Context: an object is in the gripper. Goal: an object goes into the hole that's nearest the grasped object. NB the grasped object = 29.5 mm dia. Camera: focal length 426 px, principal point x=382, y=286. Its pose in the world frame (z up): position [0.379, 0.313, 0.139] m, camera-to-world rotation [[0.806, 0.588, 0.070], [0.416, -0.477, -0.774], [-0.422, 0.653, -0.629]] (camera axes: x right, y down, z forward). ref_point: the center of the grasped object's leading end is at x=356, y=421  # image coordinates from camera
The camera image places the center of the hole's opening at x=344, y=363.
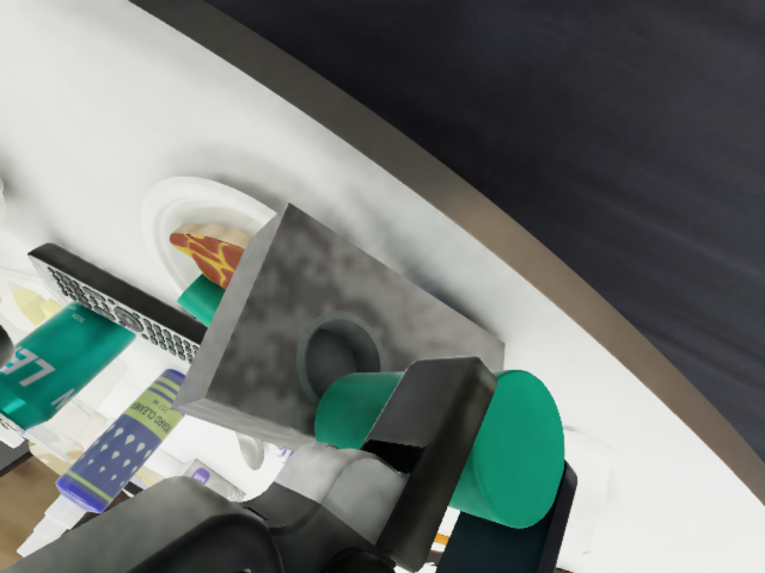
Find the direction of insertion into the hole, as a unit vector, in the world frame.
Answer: [-0.28, -0.96, 0.00]

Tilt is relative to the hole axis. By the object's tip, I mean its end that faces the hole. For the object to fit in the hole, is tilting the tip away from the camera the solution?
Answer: No

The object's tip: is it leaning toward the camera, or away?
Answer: away

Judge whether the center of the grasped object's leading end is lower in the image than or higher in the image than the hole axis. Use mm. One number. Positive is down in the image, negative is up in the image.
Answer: 19

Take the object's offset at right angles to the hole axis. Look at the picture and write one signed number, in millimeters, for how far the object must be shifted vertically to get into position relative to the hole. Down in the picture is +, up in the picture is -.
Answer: -19 mm

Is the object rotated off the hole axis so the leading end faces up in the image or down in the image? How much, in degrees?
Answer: 7° up

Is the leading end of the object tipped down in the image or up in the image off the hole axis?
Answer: up

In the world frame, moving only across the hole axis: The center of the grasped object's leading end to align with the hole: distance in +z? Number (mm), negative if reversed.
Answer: -18

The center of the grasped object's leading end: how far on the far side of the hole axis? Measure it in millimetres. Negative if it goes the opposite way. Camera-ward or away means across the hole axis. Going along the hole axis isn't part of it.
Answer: -6

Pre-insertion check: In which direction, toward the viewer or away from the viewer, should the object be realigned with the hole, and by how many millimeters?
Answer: Away from the viewer, 6 mm

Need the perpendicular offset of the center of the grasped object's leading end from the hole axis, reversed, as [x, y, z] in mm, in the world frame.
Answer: [-9.3, 2.7, -17.5]

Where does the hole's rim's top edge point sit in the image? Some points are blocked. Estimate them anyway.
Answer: x=337, y=318

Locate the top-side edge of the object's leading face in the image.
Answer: x=351, y=373

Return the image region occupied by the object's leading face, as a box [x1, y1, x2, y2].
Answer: [313, 372, 394, 473]

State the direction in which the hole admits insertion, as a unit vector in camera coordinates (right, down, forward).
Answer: [-0.62, 0.29, 0.72]

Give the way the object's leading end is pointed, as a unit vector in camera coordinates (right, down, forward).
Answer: [-0.60, 0.17, 0.78]

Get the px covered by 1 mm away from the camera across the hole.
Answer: 2.4

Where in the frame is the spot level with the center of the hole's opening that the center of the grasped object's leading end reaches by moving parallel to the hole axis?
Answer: x=339, y=423
